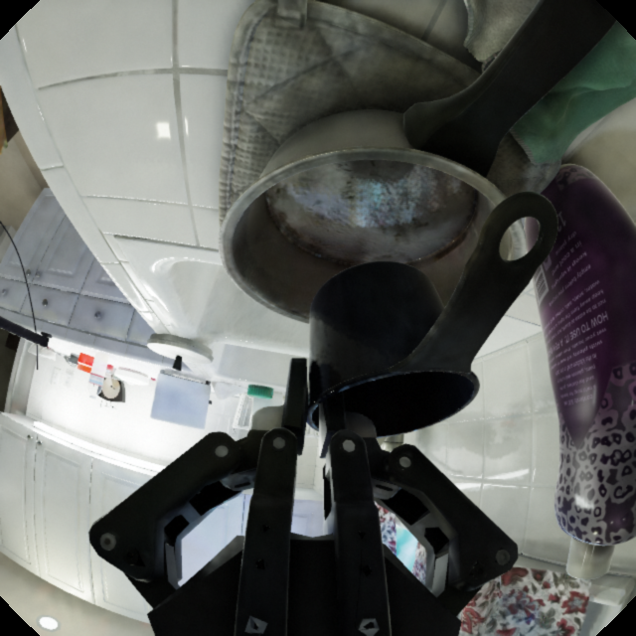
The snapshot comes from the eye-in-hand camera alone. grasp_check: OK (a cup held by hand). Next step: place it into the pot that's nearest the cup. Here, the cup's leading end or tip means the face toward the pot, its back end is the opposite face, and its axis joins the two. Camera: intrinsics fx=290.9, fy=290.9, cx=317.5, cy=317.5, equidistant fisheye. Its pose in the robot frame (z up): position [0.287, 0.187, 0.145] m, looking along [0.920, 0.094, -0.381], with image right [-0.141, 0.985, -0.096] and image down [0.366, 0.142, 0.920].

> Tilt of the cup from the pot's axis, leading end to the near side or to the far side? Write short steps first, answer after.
If it were straight, the cup would be seen about 65° from end-on
It's seen about 50° from end-on
Its back end leans 65 - 50 = 15° to the near side, so its leading end points to the far side
=> far side
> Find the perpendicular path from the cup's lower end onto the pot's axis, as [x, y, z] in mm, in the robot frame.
[-9.9, -3.1, 0.0]
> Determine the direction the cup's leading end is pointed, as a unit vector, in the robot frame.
[0.32, -0.09, -0.94]
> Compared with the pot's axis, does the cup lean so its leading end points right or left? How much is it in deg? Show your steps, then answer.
Leading end at [373, 307]
50 mm back along its center line: [390, 390]
If it were straight, that would be at [370, 399]
The difference has a component of 19.2 px right
At about 2.1 px/mm, that's 19.2 / 2.1 = 9.1 mm
Its back end leans asin(9.1 / 50) = 10° that way, so its leading end points left
=> left, 10 degrees
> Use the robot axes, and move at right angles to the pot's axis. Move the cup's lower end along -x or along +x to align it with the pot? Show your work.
Move right ≈ 0.0 mm, along [-0.30, 0.95, 0.00]
Move to the far side ≈ -10.4 mm, along [0.95, 0.30, 0.00]
x: 0.0 × -0.3 + -10.4 × 0.95 = -9.9 mm
=> -x
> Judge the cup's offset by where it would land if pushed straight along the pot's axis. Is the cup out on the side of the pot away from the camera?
Yes
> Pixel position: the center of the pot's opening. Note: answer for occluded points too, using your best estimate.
[374, 278]
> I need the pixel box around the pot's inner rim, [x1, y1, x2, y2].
[230, 158, 517, 329]
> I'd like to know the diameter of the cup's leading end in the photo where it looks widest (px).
123 px
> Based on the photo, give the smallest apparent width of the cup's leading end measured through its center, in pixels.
82 px
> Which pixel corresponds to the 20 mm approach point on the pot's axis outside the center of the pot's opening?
[373, 312]
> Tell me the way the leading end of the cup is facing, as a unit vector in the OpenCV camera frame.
[-0.04, -0.77, 0.64]
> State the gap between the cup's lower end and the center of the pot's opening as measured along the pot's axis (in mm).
12.7 mm
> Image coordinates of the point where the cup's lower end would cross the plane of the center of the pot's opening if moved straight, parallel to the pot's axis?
[373, 287]
